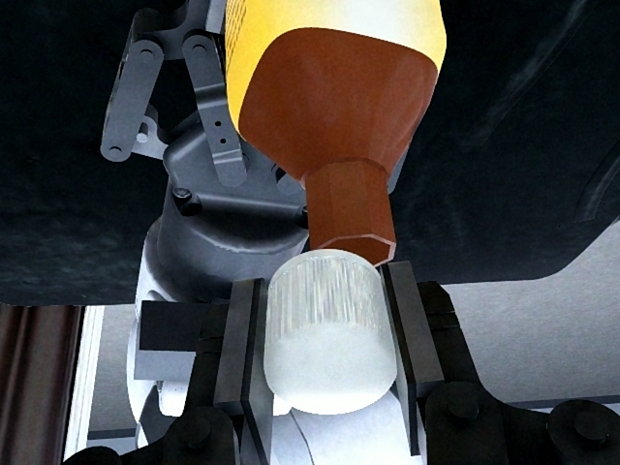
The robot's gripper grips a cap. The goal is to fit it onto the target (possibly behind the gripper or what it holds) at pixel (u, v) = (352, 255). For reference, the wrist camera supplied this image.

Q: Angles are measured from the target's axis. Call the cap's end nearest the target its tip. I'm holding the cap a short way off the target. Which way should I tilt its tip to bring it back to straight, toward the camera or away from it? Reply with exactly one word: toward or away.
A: toward
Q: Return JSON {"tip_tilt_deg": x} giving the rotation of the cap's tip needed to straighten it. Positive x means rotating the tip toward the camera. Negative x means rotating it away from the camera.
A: {"tip_tilt_deg": 27}
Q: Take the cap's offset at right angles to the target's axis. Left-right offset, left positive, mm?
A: 8 mm
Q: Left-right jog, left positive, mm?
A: -8 mm
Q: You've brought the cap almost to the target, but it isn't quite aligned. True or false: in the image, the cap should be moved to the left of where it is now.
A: False
